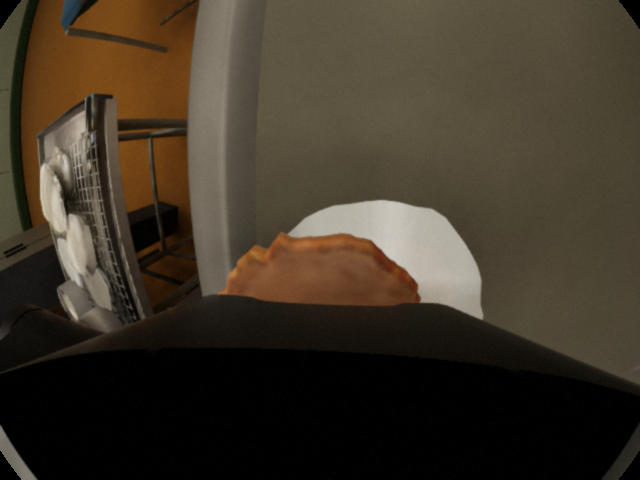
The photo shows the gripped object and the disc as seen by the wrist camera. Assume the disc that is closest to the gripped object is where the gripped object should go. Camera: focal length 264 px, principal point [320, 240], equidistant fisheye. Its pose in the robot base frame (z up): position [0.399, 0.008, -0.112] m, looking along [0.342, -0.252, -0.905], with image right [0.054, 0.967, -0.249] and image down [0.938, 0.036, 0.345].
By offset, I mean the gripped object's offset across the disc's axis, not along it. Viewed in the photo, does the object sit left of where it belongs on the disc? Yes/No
Yes
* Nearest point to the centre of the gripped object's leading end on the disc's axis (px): [369, 345]
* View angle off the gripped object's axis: 53 deg
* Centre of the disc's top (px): [374, 310]
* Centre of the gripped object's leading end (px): [319, 309]

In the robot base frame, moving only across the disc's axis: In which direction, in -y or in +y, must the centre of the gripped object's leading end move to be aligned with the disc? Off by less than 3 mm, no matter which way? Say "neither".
+y

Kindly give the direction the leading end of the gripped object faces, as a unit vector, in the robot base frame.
[-0.30, -0.19, -0.93]

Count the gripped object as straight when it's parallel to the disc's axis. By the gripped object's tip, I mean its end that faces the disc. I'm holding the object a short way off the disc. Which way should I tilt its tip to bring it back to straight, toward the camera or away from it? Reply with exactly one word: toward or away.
away

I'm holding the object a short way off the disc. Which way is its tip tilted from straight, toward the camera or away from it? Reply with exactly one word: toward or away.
toward

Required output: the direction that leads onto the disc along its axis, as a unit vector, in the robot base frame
[0.00, 0.00, -1.00]

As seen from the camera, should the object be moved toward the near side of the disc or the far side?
far

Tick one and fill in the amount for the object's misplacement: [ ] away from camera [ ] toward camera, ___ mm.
Toward camera, 14.7 mm

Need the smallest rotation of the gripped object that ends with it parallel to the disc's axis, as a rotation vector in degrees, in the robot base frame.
[11, -18, 0]
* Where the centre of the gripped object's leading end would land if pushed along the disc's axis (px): [333, 278]

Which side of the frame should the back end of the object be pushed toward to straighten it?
Left

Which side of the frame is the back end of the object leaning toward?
Right
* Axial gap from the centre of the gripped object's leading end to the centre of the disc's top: 30.9 mm
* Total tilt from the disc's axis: 21 deg
